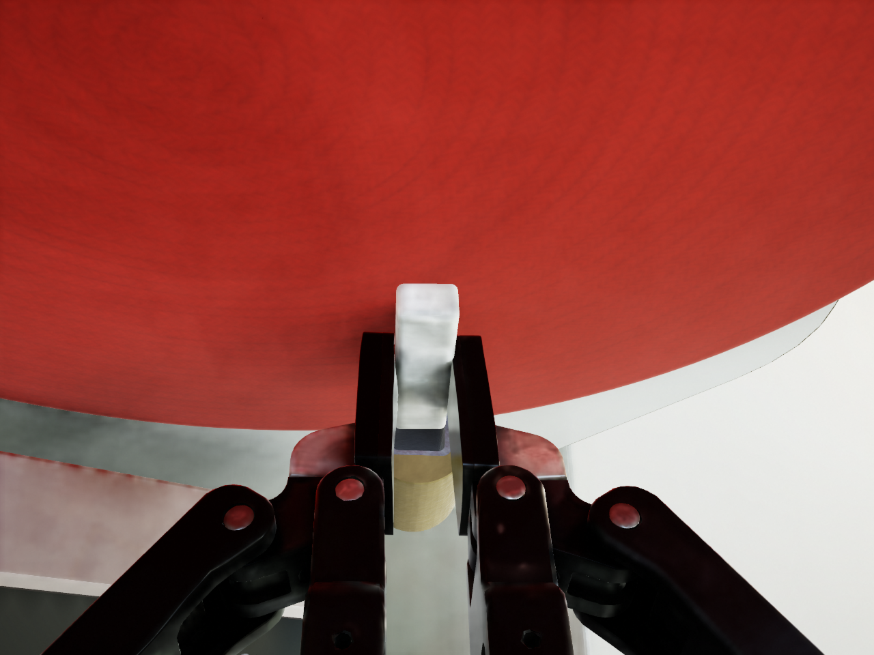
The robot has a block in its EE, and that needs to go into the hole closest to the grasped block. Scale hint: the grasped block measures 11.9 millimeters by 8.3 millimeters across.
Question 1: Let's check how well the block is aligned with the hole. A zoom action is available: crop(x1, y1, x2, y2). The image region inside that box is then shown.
crop(290, 310, 550, 570)
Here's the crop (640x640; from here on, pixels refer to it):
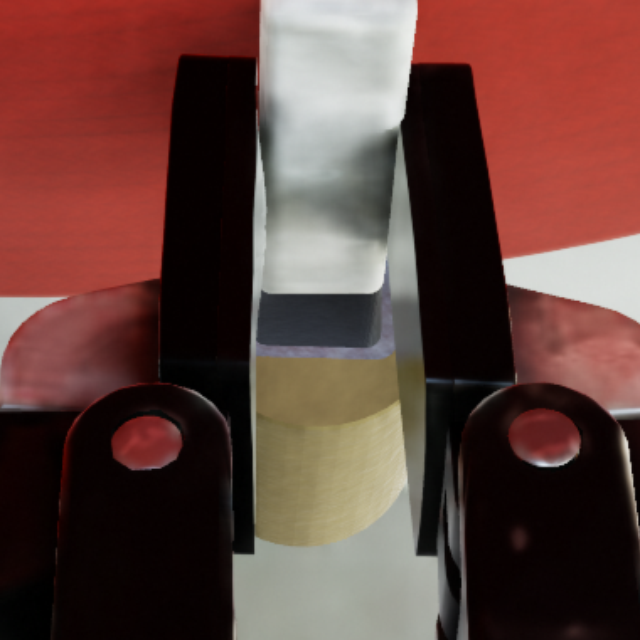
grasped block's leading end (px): (319, 260)
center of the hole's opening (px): (316, 301)
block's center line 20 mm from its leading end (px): (326, 153)
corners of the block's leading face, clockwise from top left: (256, 221), (380, 221), (383, 299), (257, 299)
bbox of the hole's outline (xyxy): [250, 255, 381, 348]
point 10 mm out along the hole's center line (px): (320, 264)
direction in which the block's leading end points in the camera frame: [-0.05, 0.55, 0.83]
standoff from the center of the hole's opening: 18.6 mm
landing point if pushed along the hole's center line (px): (312, 330)
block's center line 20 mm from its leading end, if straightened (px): (328, 170)

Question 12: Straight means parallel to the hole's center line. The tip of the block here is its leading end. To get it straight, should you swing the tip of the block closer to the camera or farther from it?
farther

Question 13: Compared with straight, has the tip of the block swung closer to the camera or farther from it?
closer

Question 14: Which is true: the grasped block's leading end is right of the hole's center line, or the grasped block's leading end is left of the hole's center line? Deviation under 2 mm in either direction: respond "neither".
neither

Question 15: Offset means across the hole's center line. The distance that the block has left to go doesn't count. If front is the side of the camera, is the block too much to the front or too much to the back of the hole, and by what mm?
Too much to the front, 3.2 mm.

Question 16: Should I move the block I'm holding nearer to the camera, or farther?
I should move it farther.

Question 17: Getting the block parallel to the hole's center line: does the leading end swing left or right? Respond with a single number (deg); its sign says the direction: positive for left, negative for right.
1

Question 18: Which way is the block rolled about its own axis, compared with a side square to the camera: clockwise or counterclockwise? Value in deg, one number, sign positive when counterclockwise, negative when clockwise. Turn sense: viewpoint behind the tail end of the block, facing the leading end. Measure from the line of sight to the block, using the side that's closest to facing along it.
5
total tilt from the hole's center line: 5°
